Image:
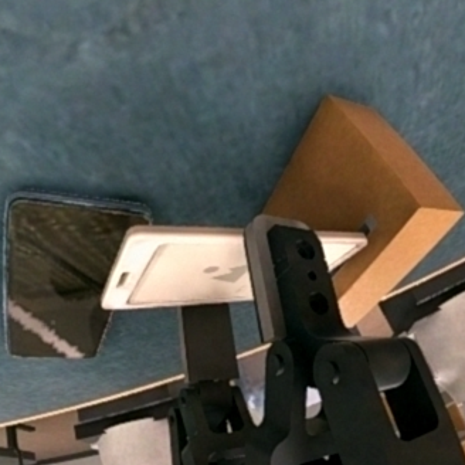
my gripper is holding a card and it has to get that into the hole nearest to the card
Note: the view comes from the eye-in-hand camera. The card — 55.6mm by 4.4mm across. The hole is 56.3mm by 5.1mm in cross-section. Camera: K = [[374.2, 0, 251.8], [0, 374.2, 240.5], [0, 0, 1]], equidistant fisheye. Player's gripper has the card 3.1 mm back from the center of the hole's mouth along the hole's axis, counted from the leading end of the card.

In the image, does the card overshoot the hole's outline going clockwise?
Yes.

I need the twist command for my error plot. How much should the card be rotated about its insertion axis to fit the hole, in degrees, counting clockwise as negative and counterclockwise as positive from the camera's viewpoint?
12°

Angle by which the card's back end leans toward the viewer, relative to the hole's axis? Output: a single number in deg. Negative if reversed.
4

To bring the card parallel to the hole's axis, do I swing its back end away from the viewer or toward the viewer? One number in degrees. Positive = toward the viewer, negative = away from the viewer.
-4

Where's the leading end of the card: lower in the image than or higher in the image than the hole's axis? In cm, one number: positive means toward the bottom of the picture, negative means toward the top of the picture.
-0.1
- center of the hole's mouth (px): x=333, y=268
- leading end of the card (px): x=327, y=267
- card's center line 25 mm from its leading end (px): x=283, y=269
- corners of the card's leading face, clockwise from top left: x=292, y=287, x=365, y=233, x=369, y=242, x=295, y=295
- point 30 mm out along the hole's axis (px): x=278, y=272
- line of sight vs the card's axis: 46°
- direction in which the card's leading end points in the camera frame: [0.84, 0.01, 0.54]
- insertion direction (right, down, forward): [0.88, 0.00, 0.48]
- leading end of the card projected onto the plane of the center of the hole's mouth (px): x=332, y=267
